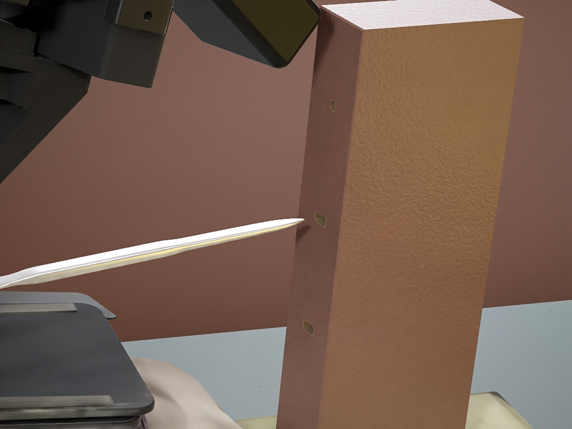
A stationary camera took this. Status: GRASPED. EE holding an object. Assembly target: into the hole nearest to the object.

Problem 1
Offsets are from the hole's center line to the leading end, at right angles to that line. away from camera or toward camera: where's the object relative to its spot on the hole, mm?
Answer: toward camera, 3.3 mm

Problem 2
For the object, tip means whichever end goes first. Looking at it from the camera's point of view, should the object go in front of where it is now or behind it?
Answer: behind

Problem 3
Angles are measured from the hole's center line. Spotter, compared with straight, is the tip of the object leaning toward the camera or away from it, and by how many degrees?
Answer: Away from the camera, 7°

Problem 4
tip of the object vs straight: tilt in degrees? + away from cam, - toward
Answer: +7°

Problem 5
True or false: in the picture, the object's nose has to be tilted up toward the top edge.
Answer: False

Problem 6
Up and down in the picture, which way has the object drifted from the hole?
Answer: Up

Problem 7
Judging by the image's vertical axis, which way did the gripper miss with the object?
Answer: Up
